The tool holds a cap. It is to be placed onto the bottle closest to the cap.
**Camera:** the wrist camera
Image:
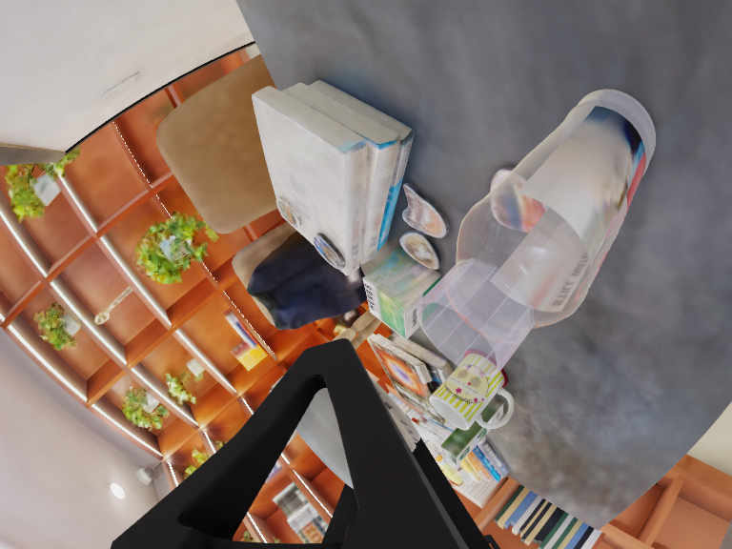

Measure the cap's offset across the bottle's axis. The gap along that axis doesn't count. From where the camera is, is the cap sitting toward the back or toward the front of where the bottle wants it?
back
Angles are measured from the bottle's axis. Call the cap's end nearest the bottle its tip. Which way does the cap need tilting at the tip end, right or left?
Left
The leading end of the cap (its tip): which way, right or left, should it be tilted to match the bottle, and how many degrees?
Left, 3°
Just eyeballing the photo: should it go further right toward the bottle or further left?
It should go further right.
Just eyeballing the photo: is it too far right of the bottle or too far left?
It's too far left.
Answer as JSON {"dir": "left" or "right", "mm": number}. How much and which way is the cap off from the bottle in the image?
{"dir": "left", "mm": 6.1}
